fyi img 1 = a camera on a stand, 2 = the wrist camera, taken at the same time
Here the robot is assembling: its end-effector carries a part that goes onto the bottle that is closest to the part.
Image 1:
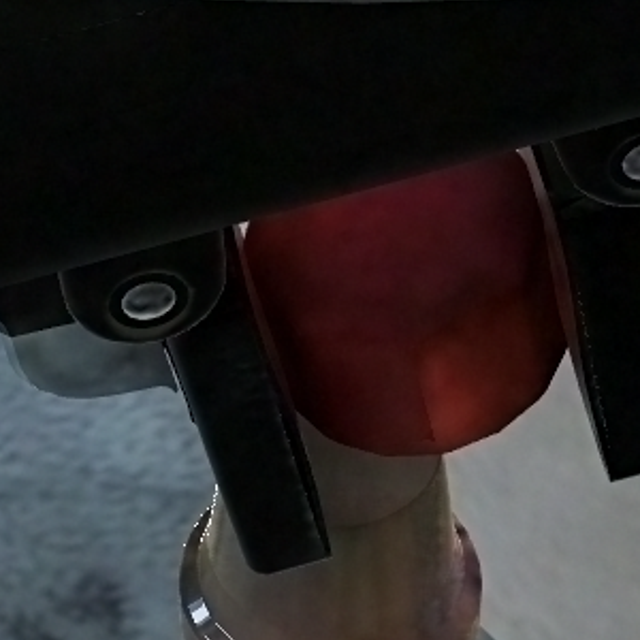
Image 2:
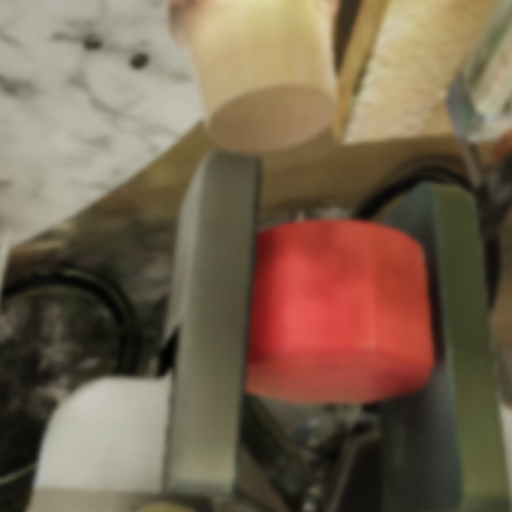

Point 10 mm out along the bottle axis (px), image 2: (285, 188)
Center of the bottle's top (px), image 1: (334, 442)
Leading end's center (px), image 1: (421, 332)
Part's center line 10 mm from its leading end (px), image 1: (402, 256)
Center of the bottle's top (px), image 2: (273, 120)

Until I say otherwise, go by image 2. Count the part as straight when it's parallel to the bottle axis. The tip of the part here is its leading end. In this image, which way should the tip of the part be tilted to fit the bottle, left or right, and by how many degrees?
Left, 11.2 degrees

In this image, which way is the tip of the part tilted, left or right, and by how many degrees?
Right, 11.2 degrees
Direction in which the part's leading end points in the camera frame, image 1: [0.18, 0.59, 0.79]

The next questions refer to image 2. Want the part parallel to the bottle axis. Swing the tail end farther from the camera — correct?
Yes

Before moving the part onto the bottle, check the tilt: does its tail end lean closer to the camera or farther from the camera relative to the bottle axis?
Closer
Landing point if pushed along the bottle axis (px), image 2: (303, 136)
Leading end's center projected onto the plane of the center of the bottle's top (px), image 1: (413, 474)

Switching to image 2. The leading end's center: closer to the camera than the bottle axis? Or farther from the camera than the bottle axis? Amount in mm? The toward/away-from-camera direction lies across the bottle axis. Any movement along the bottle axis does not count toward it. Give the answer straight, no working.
6.3 mm farther

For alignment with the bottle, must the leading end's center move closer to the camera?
Yes
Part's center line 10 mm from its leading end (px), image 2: (329, 339)
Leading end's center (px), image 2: (329, 258)
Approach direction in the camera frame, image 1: [-0.01, 0.65, 0.76]
